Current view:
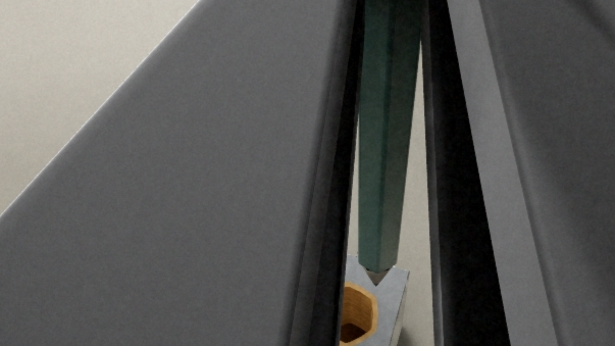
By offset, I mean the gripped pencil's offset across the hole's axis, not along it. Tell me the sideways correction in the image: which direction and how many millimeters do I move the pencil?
Left, 6.1 mm
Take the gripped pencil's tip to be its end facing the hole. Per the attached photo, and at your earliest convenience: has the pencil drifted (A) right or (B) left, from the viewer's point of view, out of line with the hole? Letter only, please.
A
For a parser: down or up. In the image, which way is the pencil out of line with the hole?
down
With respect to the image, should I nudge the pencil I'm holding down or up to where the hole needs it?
up
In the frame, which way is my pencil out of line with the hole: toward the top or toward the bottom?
bottom
